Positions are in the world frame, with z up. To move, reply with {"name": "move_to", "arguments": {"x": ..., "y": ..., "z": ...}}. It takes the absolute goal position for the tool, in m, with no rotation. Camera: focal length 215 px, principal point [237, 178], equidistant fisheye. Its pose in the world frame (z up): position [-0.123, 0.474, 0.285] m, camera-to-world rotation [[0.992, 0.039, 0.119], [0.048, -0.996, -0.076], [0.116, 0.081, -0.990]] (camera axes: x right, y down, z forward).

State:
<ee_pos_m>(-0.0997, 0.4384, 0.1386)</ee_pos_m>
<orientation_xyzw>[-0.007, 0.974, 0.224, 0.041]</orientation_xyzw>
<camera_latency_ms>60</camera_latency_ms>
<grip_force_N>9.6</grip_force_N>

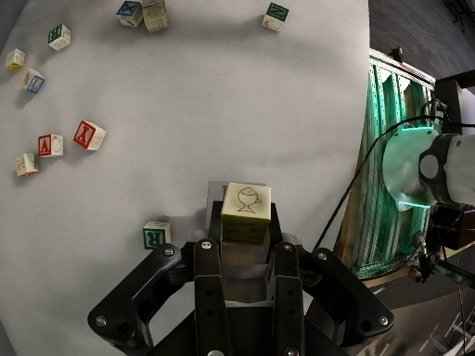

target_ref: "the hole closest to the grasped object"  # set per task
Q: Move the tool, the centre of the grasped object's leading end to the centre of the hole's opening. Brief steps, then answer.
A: Now at (-0.0997, 0.4384, 0.1386)
Move by (0.0013, -0.0067, -0.0131)
x: -0.0997 + 0.0013 = -0.0984
y: 0.4384 - 0.0067 = 0.4317
z: 0.1386 - 0.0131 = 0.1255
Answer: {"name": "move_to", "arguments": {"x": -0.0984, "y": 0.4317, "z": 0.1255}}
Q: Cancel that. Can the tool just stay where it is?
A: {"name": "move_to", "arguments": {"x": -0.0997, "y": 0.4384, "z": 0.1386}}
